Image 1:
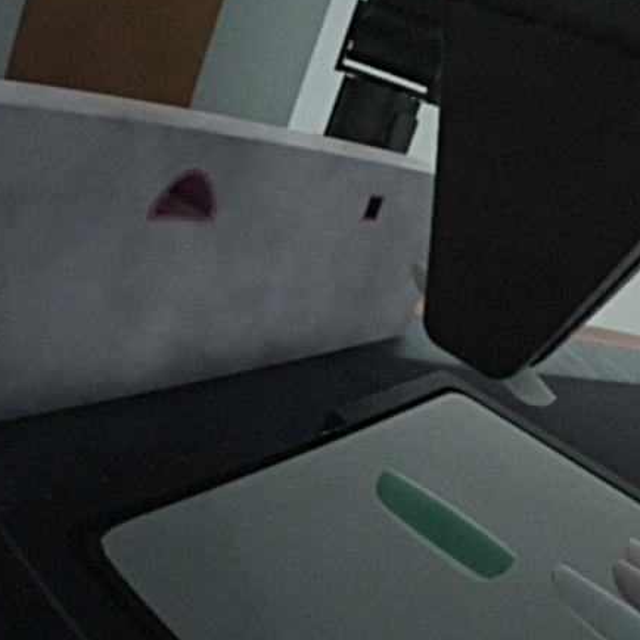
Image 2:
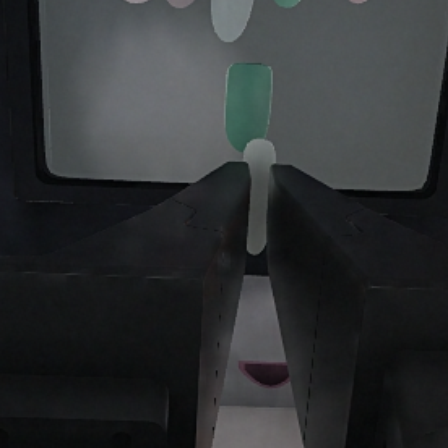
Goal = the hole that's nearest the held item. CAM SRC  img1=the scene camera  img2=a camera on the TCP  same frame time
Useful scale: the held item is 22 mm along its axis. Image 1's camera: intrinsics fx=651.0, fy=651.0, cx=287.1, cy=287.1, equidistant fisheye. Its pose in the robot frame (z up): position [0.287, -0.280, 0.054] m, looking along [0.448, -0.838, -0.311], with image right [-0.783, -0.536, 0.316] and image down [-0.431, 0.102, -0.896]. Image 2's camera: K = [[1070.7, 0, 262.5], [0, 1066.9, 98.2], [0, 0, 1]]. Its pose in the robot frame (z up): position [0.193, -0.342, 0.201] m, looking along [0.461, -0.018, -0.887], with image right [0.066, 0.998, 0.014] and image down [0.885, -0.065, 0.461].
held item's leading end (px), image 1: (414, 264)
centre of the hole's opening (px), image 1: (189, 194)
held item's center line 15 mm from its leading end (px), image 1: (506, 356)
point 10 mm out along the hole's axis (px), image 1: (236, 221)
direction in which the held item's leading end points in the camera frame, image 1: [-0.60, -0.67, 0.45]
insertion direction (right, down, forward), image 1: [-0.71, -0.44, 0.55]
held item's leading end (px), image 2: (254, 253)
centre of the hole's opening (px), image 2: (269, 375)
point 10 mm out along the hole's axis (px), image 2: (272, 336)
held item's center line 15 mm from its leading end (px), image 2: (258, 175)
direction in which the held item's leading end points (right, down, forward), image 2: [-0.05, 0.98, 0.20]
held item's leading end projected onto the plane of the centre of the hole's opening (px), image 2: (245, 389)
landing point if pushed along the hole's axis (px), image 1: (223, 167)

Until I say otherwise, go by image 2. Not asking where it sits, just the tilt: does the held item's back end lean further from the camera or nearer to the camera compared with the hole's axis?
further

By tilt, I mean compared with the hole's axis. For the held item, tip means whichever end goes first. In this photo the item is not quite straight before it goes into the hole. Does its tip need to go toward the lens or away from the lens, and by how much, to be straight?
Away from the lens, 16°

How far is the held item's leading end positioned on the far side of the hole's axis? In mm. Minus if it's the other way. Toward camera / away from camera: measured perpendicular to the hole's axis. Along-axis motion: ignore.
-5

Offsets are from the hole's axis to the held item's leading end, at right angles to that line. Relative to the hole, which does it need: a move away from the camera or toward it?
away
